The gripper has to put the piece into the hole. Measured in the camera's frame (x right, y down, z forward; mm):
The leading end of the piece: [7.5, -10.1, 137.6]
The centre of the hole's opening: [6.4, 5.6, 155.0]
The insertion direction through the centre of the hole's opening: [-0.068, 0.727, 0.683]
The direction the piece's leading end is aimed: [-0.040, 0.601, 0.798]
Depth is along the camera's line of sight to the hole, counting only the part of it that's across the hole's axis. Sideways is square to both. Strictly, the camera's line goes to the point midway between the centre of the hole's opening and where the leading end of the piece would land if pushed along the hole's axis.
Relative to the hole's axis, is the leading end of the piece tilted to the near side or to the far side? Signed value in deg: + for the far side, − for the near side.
9.9
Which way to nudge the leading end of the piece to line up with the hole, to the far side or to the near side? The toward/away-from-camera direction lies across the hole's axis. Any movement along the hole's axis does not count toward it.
Far side
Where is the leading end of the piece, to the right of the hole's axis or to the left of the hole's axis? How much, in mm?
Left, 0.3 mm
